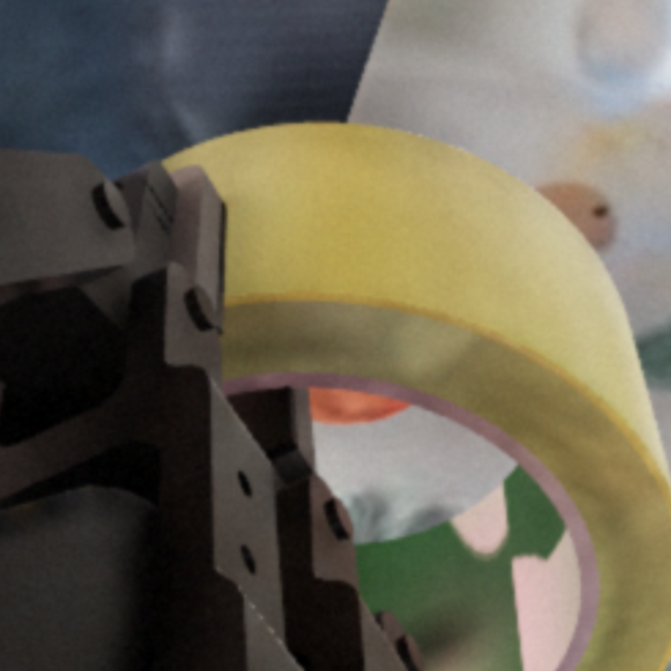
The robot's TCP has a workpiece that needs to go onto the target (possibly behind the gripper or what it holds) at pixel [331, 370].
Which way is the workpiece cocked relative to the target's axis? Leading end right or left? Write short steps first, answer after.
Leading end at (329, 386)
20 mm back along its center line: (324, 464)
If it were straight, that would be at (315, 462)
The difference has a component of 8.7 px right
At about 6.24 px/mm, that's 8.7 / 6.24 = 1.4 mm
Its tail end leans asin(1.4 / 20) = 4° that way, so its leading end points left
Final answer: Left
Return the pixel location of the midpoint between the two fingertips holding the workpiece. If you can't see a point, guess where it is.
(186, 296)
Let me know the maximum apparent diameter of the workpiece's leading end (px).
598
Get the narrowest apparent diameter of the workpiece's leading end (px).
477
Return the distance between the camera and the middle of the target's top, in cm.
23.5 cm
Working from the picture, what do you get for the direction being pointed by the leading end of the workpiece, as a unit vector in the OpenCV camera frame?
[0.08, -0.48, 0.88]
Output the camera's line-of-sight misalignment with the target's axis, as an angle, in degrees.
37
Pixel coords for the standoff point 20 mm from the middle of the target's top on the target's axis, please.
(318, 443)
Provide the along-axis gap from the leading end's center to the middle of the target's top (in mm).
4.3
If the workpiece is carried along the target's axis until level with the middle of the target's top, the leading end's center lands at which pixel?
(331, 371)
